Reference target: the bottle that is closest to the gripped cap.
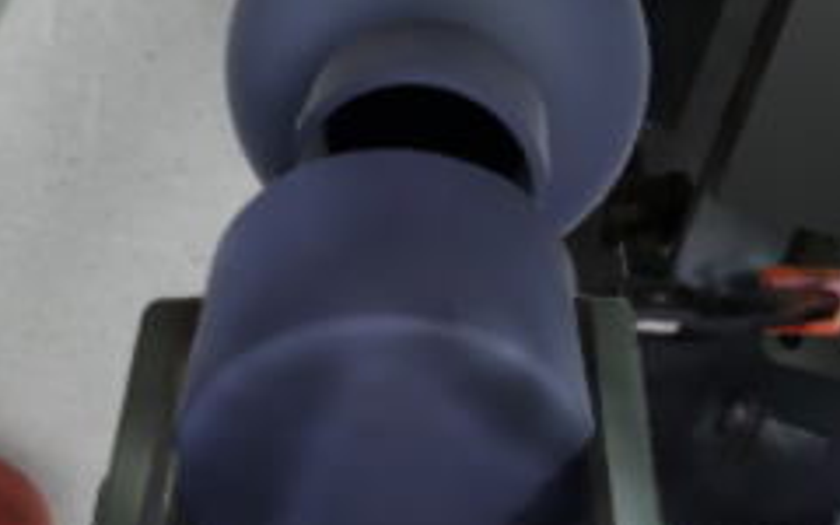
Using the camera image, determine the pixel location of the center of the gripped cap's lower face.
[393, 292]

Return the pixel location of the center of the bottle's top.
[414, 195]

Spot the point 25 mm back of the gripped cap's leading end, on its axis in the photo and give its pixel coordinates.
[385, 463]

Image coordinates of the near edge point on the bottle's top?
[438, 70]

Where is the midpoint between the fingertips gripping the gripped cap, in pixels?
[392, 336]

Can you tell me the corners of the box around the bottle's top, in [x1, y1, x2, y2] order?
[279, 70, 547, 311]

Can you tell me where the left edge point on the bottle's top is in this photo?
[279, 170]

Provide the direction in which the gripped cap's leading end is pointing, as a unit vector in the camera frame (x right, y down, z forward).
[-0.06, -0.52, 0.85]

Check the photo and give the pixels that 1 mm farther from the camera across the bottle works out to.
6.6

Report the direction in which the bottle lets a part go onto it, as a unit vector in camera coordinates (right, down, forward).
[0.00, -0.34, 0.94]

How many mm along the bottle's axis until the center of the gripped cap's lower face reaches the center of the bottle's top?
25 mm

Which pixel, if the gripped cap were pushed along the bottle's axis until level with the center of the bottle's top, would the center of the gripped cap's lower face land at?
[412, 196]

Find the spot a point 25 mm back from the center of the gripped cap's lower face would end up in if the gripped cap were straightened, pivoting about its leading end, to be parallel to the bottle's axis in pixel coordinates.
[368, 425]

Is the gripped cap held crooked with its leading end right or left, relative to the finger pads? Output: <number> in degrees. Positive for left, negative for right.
0

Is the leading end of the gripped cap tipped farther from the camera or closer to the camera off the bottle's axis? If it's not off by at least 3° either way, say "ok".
closer

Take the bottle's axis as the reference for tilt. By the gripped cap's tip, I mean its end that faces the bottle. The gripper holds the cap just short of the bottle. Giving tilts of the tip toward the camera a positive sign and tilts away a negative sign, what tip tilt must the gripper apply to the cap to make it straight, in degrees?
-11°

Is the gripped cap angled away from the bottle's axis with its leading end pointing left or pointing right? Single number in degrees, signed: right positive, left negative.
-6

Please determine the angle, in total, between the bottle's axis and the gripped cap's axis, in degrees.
12°
